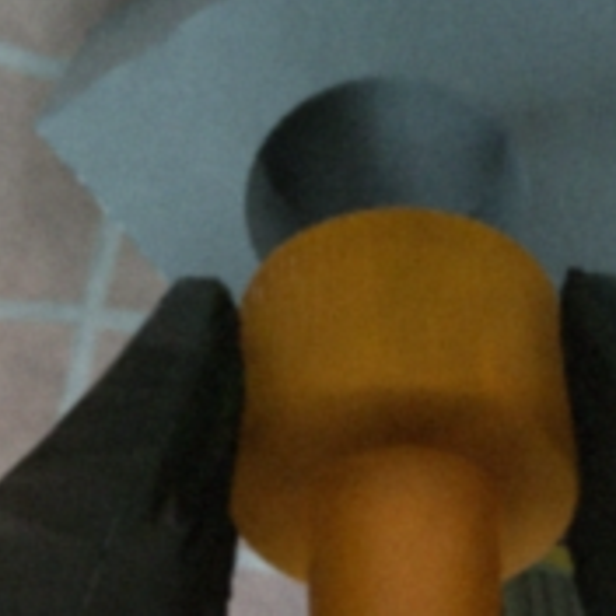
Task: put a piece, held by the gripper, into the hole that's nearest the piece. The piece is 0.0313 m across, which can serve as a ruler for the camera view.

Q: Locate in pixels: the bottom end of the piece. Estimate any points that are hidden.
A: x=398, y=325

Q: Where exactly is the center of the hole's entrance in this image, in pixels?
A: x=387, y=208

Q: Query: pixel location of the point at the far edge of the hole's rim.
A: x=394, y=330

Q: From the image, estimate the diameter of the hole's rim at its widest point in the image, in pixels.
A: 285 px

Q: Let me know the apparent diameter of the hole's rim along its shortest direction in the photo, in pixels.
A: 253 px

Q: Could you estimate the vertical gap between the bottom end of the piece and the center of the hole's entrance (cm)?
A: 2.23 cm

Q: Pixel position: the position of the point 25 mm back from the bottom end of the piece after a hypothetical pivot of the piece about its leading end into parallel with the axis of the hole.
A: x=410, y=513

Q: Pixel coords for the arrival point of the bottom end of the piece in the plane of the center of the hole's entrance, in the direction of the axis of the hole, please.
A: x=391, y=212

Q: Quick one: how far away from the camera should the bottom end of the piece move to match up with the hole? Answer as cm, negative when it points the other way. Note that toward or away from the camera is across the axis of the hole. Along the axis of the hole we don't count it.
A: -0.06

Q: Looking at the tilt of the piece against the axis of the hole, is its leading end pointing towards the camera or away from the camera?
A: towards

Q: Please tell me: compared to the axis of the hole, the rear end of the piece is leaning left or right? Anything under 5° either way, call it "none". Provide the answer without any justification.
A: none

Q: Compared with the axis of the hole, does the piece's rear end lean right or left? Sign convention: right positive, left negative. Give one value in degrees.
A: -1
